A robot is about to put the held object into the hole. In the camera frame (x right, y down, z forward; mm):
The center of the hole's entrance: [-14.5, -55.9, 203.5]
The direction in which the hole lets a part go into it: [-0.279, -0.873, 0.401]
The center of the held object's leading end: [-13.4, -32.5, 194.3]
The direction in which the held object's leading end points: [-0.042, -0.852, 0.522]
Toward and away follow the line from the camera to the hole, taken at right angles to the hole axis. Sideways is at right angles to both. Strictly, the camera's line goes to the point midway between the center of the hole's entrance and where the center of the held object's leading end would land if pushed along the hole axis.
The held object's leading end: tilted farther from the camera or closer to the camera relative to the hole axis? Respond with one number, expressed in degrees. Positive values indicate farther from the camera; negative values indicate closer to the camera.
+9
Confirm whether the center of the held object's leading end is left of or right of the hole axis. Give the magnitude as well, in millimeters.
6.1 mm left
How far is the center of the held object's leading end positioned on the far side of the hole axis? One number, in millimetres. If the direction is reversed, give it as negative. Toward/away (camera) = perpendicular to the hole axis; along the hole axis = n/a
+0.6
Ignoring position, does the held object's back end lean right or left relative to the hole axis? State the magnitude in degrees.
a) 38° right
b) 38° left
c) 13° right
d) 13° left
d
